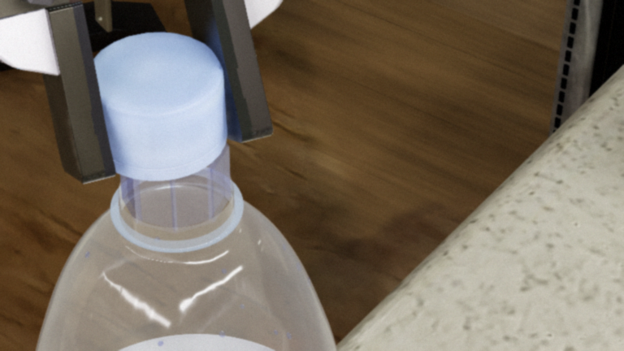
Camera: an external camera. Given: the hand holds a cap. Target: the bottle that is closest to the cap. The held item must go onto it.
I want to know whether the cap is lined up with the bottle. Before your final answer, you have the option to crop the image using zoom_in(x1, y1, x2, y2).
zoom_in(0, 0, 260, 260)
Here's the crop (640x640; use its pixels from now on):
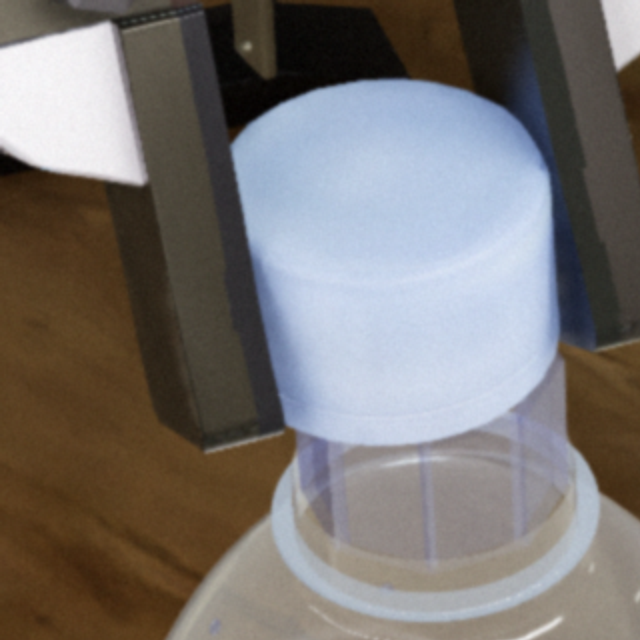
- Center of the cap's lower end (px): [392, 336]
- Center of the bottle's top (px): [427, 362]
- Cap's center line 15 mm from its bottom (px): [382, 205]
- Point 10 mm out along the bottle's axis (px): [422, 274]
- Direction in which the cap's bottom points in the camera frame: [0.00, 0.75, 0.66]
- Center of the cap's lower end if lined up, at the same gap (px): [425, 328]
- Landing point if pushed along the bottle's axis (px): [394, 370]

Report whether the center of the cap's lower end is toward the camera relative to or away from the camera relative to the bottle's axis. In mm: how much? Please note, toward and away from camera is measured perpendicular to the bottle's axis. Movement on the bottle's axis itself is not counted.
Toward, 1 mm

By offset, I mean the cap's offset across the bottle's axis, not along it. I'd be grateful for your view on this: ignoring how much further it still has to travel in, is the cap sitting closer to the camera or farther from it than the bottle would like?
closer

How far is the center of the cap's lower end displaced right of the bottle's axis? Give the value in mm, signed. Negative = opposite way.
-3

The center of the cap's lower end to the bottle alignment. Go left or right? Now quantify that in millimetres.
Right, 3 mm

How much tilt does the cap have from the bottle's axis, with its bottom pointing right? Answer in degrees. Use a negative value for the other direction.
0

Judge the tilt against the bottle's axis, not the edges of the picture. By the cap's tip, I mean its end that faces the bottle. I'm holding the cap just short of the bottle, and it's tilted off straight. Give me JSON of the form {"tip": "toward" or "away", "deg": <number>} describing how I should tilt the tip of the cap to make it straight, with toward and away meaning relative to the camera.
{"tip": "toward", "deg": 2}

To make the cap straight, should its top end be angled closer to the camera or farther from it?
It should be angled farther from the camera.
